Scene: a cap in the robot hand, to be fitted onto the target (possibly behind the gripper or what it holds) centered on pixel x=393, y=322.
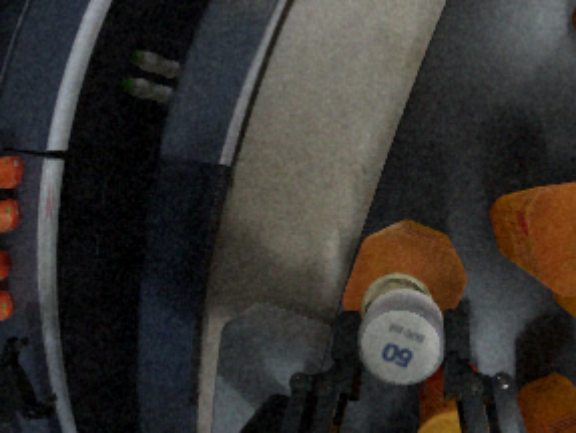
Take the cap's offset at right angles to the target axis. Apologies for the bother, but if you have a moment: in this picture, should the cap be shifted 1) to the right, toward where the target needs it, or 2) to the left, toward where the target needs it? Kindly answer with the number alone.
2

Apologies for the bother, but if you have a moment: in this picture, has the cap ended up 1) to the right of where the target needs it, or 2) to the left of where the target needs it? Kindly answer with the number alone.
1
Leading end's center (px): x=403, y=327
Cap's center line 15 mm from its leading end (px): x=401, y=341
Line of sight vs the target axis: 19°

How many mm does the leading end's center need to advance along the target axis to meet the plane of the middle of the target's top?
Hard to tell from this far: probably 0 to 9 mm. A closer look would settle it.
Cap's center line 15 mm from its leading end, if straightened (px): x=400, y=340
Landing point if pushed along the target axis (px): x=404, y=325
